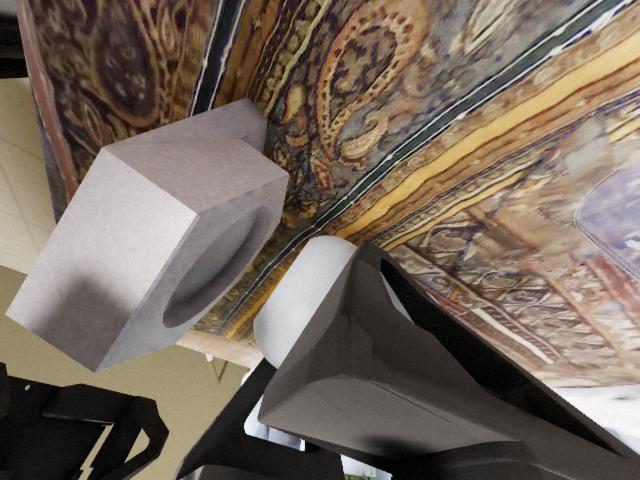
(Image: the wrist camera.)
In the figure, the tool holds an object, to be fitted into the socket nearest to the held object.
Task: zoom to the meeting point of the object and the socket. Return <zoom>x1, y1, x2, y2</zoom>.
<zoom>110, 120, 420, 430</zoom>
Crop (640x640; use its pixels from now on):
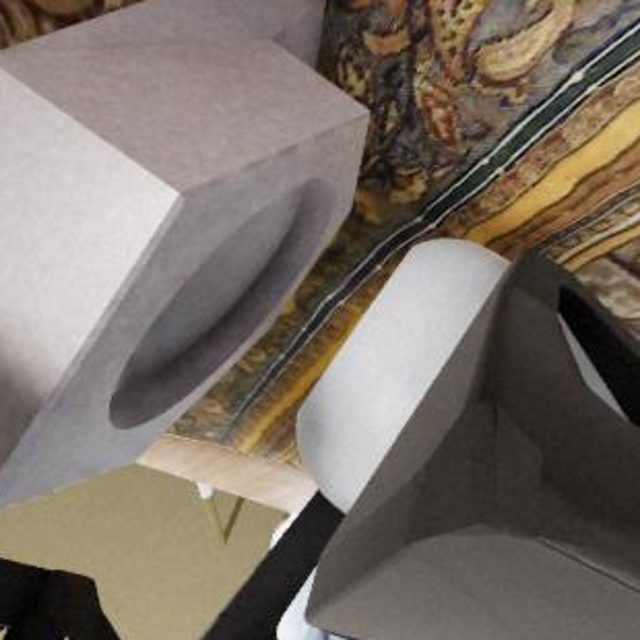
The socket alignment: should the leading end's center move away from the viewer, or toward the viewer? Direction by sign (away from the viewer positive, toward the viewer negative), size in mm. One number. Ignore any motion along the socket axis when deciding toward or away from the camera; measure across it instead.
-3.8
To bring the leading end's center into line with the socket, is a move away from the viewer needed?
no
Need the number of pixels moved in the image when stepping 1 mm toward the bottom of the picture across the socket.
4.6
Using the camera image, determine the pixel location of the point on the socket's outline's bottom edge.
[139, 425]
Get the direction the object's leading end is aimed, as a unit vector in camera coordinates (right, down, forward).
[-0.82, -0.57, -0.04]
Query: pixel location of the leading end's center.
[358, 324]
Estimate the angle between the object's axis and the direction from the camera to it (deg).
89.5
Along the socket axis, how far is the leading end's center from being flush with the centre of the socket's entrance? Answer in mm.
24.4 mm
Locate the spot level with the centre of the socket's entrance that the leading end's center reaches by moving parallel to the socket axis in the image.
[277, 267]
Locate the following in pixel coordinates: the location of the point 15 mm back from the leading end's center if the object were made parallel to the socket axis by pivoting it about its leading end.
[408, 358]
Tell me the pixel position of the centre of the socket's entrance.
[248, 295]
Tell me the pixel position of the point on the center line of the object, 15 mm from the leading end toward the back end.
[408, 358]
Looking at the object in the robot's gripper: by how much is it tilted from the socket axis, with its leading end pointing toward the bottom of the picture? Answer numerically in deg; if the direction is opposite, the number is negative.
+0.9
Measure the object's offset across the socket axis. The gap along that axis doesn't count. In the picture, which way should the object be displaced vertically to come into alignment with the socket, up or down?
Down
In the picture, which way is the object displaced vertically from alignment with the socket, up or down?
Up
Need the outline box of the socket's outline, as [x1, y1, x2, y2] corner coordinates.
[109, 178, 336, 429]
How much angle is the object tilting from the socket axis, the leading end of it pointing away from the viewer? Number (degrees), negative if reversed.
-0.2
